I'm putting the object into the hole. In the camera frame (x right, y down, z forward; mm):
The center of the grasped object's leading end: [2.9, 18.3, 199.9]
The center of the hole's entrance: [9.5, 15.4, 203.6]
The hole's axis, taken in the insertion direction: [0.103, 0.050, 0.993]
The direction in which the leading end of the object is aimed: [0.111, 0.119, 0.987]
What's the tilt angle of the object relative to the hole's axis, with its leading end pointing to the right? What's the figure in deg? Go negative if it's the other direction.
+0.4
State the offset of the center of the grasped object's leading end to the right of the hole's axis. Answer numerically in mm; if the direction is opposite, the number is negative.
-6.2
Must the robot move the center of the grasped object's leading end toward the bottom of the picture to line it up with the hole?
No
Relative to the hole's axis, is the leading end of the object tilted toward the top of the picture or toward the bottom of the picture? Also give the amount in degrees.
4.0 degrees down
